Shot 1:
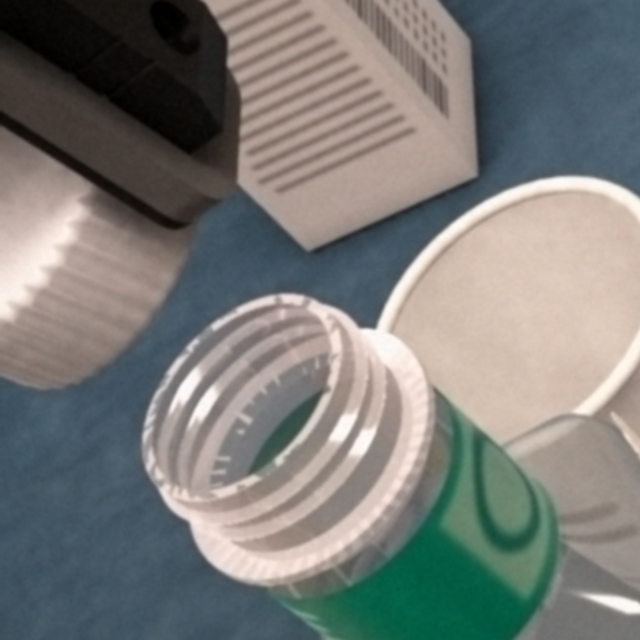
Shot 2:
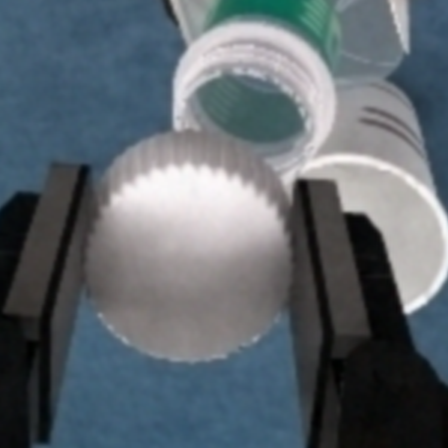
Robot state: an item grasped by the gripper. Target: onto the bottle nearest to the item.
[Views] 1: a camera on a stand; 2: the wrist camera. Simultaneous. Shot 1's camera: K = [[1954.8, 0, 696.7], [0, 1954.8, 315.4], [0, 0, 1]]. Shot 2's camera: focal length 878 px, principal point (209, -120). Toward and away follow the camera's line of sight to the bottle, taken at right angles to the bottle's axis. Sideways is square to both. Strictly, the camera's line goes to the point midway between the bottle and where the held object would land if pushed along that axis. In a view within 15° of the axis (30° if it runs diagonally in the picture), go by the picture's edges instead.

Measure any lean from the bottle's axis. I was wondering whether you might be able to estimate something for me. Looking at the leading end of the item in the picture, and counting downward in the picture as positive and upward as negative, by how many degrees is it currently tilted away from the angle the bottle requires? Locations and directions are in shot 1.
-14.1°
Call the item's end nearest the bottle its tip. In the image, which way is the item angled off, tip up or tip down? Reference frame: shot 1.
Tip up
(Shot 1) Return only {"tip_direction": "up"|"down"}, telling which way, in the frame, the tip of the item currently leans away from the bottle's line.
{"tip_direction": "up"}
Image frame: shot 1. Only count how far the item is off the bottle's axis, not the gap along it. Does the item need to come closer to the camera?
No.
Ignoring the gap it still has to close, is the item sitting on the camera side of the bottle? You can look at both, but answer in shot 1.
Yes
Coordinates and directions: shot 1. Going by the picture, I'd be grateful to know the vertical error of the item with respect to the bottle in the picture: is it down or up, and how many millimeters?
Up, 3 mm
